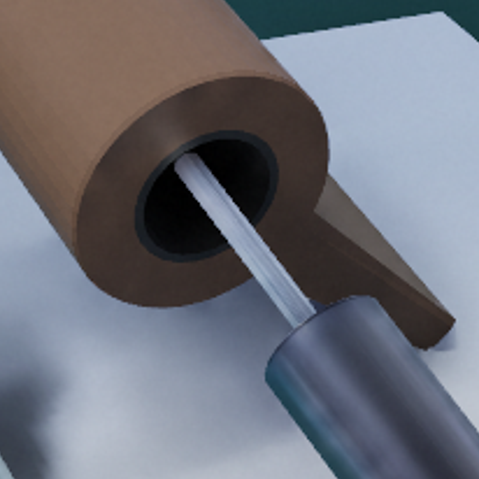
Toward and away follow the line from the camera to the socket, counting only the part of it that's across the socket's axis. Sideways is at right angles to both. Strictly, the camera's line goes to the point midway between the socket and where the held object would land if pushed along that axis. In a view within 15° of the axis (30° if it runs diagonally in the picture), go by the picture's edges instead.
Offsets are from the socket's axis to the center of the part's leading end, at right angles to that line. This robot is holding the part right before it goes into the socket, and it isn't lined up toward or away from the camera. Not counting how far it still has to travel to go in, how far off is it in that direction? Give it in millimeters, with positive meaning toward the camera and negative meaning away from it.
+7.9 mm
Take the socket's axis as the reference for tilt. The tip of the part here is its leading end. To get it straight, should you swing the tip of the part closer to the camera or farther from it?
farther
